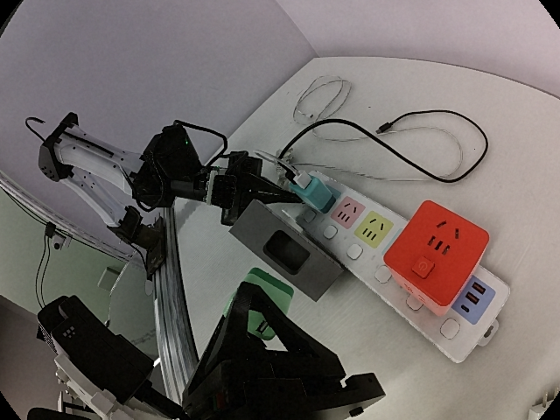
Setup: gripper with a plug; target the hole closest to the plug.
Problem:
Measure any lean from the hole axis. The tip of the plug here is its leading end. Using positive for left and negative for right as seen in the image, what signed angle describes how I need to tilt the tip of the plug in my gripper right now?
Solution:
6.3°

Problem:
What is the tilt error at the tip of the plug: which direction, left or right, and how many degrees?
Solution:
Right, 6.3°

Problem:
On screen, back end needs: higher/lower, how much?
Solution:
Higher, 14.2°

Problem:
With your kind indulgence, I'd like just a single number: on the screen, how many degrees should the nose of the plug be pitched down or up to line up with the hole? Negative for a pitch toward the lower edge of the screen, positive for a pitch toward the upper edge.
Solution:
-14.2°

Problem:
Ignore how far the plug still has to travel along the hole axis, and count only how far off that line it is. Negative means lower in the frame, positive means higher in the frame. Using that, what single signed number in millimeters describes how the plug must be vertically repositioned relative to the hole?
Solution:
+19.6 mm

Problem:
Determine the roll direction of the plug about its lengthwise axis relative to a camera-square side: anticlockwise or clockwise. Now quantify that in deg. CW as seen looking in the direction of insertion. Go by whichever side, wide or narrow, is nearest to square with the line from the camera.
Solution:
4.8° clockwise

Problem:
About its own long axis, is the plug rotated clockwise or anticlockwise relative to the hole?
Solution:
Anticlockwise

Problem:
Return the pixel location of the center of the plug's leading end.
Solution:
(273, 278)

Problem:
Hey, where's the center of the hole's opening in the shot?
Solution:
(286, 252)

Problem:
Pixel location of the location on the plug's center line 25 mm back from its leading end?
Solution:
(265, 293)

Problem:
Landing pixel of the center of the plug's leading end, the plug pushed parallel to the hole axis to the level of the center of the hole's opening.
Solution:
(276, 271)
